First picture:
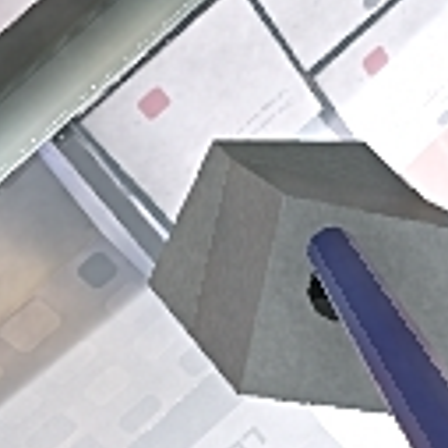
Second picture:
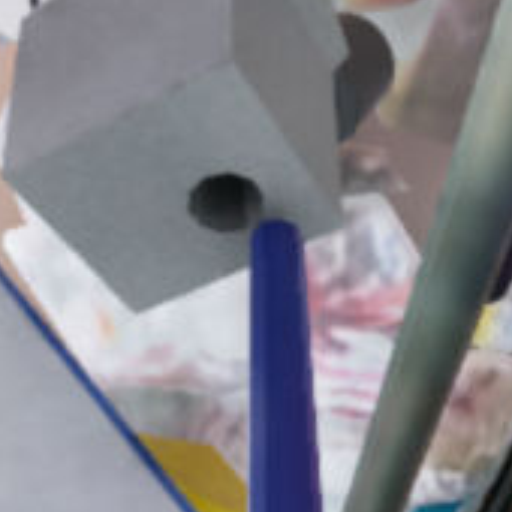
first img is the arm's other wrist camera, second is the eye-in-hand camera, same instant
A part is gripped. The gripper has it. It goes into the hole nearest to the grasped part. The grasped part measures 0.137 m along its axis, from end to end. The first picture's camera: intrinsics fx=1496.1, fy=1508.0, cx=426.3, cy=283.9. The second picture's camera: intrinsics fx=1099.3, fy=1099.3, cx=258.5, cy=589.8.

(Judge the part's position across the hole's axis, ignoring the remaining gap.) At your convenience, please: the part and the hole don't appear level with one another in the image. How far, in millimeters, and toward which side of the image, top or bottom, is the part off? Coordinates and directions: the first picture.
Toward the top, 7 mm

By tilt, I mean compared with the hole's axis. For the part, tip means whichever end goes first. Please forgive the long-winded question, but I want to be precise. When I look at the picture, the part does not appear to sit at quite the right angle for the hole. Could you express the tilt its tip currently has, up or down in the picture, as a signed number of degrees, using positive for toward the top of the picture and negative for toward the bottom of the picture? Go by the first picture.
+6°

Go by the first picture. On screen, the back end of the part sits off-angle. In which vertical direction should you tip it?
Up

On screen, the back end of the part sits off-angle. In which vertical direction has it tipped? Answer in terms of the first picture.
Down

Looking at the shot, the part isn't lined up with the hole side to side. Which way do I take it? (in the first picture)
Right

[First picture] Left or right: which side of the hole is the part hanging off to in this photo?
left

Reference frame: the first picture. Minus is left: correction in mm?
3 mm

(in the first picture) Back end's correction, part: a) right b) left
a

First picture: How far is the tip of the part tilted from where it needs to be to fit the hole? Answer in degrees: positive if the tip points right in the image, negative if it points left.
+6°
